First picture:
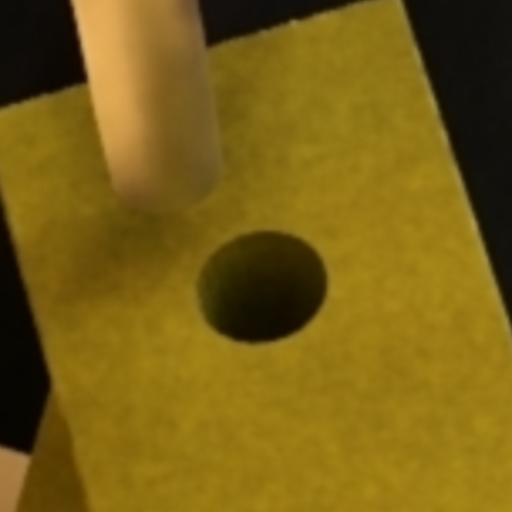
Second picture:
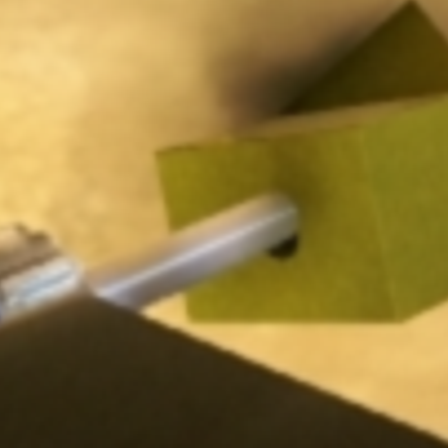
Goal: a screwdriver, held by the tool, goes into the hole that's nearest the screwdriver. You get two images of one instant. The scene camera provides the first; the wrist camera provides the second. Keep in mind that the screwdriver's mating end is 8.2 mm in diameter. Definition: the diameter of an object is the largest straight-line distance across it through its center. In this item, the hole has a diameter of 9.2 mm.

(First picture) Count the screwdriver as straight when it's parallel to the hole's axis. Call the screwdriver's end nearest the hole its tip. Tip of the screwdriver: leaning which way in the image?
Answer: Left

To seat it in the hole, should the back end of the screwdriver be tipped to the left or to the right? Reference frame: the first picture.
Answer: left

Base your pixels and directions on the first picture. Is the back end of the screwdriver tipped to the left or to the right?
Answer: right

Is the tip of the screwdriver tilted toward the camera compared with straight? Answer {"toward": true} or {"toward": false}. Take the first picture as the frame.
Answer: {"toward": true}

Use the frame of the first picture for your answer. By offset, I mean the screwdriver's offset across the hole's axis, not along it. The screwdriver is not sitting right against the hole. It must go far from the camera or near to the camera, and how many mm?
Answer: Near to the camera, by 7.1 mm.

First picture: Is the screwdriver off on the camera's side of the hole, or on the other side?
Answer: the other side

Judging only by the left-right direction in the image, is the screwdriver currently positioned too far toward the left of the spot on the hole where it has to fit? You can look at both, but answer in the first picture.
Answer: Yes
